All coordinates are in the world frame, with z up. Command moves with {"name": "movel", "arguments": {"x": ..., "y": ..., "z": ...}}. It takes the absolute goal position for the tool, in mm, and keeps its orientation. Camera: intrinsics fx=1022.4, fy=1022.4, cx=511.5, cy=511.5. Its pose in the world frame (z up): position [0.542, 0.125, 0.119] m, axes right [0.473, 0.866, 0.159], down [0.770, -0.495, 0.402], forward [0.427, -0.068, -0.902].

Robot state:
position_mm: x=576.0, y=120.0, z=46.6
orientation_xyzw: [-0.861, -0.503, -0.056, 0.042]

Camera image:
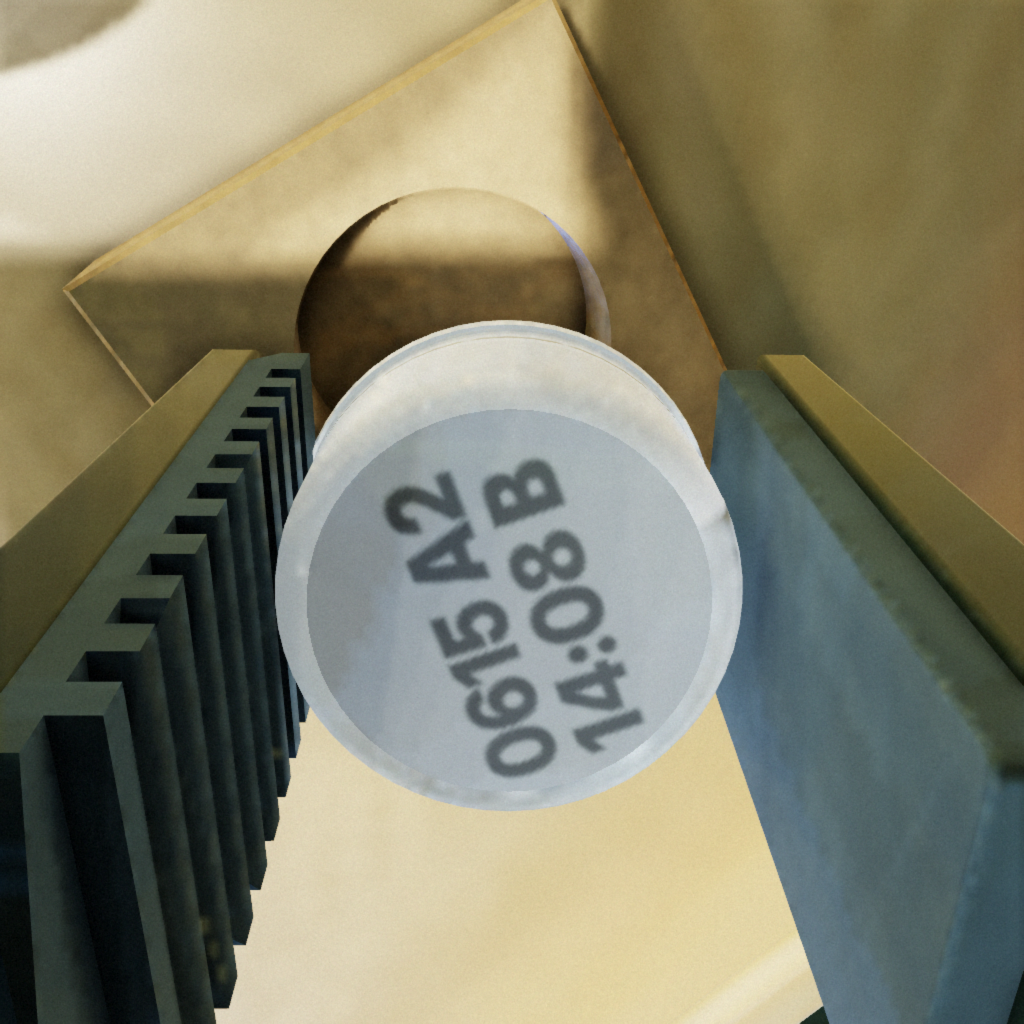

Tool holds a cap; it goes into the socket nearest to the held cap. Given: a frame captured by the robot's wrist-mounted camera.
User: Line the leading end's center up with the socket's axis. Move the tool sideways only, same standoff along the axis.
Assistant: {"name": "movel", "arguments": {"x": 570.4, "y": 122.4, "z": 46.6}}
